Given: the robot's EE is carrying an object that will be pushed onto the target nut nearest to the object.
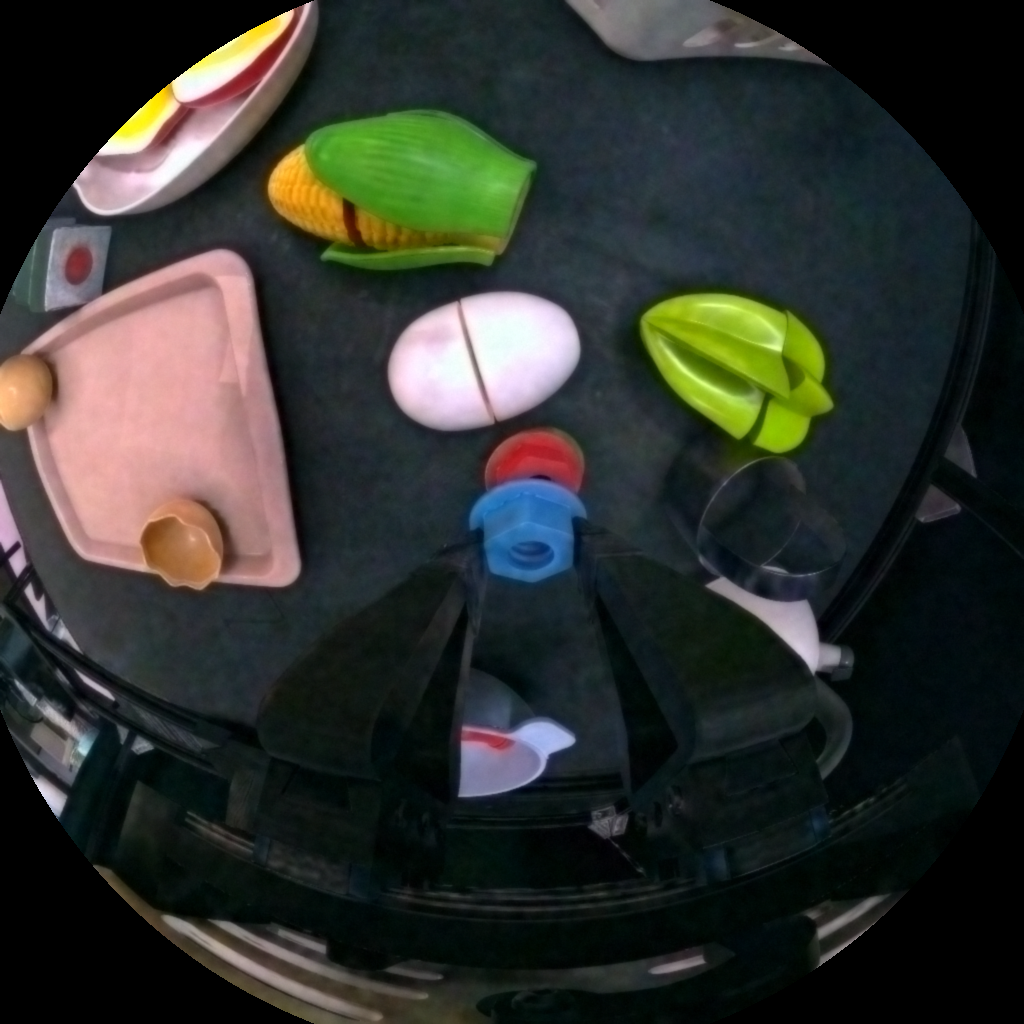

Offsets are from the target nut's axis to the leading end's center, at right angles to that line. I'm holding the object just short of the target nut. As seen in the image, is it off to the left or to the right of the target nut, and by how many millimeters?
To the left, 5.3 mm
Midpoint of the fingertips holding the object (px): (528, 533)
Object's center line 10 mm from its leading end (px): (529, 547)

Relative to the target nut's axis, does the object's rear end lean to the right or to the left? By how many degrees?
Left, 6 deg

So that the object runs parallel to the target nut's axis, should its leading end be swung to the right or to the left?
Left
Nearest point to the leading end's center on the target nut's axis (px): (544, 513)
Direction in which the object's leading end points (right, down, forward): [-0.02, -0.72, 0.70]
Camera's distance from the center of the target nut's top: 12.2 cm

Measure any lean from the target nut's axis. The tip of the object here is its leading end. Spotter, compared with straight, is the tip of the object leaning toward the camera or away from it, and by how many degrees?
Toward the camera, 14°

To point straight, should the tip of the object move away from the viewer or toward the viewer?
away

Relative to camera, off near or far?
Far

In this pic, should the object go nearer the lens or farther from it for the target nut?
Nearer

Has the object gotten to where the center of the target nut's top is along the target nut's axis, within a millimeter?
No
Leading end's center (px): (527, 521)
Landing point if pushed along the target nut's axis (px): (523, 500)
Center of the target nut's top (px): (539, 493)
